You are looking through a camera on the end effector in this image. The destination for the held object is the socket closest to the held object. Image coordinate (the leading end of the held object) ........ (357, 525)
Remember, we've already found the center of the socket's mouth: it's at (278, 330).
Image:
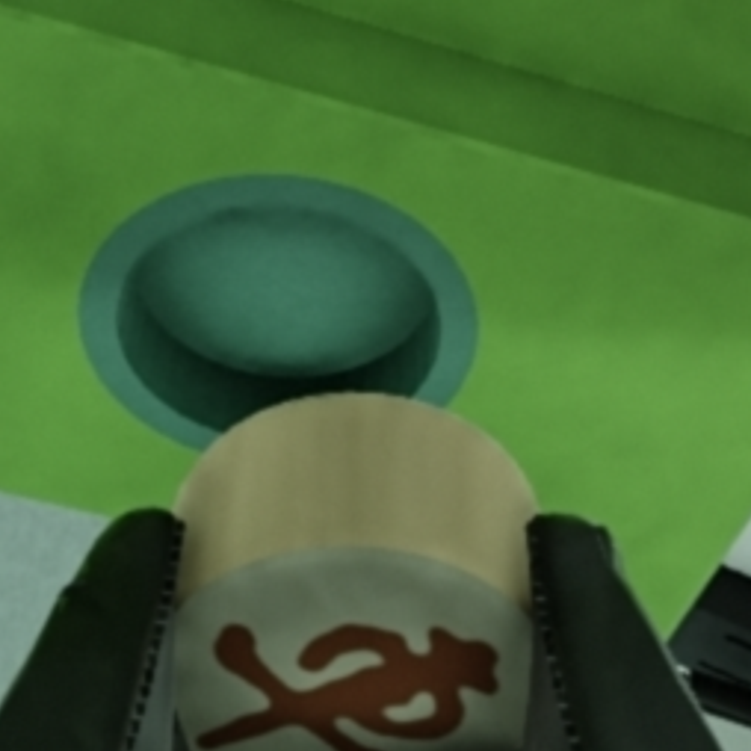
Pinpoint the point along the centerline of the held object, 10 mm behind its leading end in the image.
(352, 658)

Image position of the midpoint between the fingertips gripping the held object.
(354, 581)

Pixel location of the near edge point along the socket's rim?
(287, 205)

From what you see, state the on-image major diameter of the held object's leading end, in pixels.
367 px

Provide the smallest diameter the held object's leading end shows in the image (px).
266 px

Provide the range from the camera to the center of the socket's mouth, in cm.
12.9 cm

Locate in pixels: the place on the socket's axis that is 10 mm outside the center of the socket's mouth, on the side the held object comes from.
(266, 425)

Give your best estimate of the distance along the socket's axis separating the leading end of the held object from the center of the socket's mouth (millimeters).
24.1 mm

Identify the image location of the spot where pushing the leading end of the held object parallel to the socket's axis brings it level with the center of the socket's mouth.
(370, 270)

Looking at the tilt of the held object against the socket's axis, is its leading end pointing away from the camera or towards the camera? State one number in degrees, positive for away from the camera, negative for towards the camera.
+4

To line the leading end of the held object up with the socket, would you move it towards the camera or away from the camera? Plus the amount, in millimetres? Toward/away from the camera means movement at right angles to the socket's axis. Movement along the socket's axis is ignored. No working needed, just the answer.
away, 7.5 mm

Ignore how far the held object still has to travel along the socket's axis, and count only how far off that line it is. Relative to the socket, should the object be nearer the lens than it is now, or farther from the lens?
Farther

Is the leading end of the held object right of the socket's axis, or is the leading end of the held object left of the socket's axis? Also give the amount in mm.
right, 7.1 mm

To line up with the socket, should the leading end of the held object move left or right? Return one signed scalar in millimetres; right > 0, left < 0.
-7.1

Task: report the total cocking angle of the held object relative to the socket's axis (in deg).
4 deg
